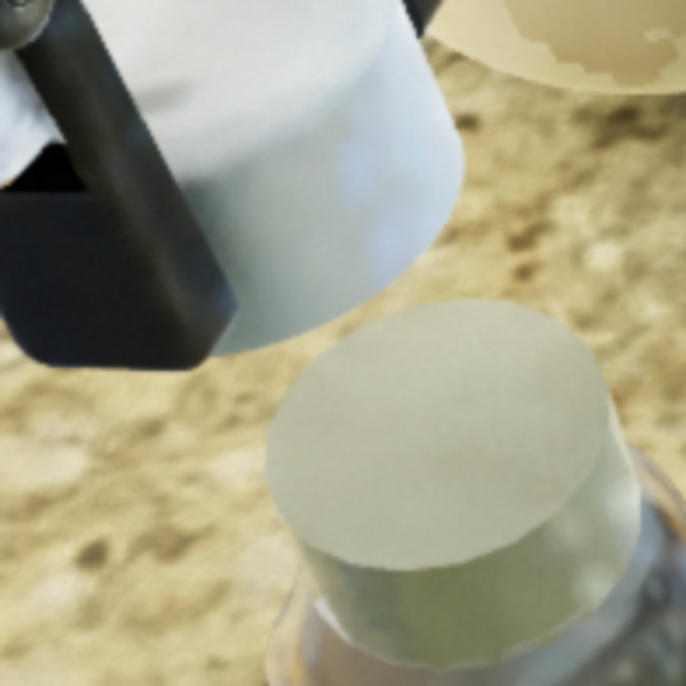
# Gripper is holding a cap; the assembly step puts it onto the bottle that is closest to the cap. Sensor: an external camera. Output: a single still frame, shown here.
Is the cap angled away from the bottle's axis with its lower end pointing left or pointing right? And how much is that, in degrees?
right, 1°

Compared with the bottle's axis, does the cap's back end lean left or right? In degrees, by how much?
left, 1°

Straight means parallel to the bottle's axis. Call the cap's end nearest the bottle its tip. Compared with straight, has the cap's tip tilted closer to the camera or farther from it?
Closer to the camera.

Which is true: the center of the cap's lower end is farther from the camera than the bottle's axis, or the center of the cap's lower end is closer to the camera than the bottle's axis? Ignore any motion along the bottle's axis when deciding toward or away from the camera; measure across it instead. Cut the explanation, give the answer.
farther

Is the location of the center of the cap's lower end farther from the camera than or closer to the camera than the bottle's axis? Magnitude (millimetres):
farther, 2.7 mm

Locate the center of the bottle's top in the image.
(434, 429)

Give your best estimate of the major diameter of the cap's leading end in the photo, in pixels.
435 px

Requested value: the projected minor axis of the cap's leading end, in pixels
244 px

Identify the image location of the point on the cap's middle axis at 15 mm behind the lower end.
(204, 92)

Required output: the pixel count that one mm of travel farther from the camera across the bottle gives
7.3

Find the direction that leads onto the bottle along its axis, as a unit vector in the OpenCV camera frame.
[0.28, 0.64, 0.72]

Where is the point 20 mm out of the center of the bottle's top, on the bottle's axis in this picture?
(387, 294)

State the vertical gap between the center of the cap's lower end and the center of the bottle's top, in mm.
33.0 mm

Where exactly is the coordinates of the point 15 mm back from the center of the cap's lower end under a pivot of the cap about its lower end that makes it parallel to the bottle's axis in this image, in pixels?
(212, 104)

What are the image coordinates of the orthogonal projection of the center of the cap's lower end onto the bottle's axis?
(354, 201)

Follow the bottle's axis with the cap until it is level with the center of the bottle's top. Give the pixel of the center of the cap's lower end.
(341, 442)
